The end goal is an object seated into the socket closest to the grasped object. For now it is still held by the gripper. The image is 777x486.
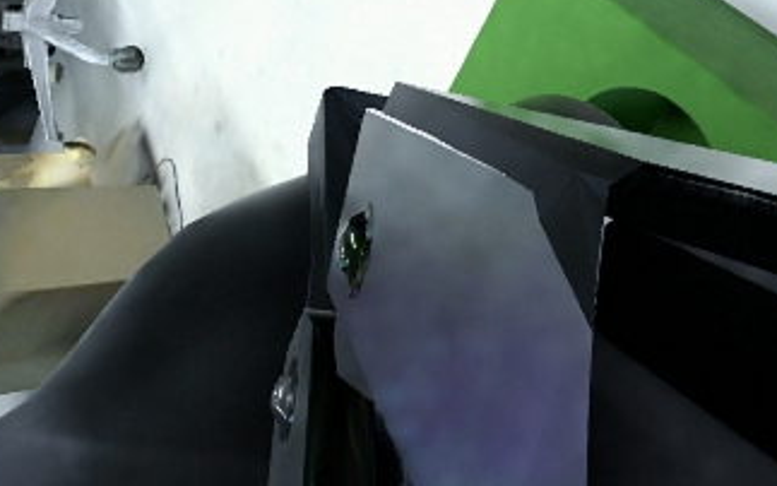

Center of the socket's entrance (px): [629, 182]
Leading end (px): [563, 190]
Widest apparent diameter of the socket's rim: 199 px
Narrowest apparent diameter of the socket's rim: 163 px
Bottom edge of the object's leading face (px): [588, 289]
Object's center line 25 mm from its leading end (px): [476, 240]
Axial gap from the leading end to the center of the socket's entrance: 18.2 mm
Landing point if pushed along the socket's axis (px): [631, 185]
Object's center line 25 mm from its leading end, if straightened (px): [448, 199]

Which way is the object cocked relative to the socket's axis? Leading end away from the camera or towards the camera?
Away

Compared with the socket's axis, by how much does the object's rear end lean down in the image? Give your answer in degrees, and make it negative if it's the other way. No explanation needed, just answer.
13

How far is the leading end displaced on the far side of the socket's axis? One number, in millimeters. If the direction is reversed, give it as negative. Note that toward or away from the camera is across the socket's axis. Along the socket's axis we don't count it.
-0.3
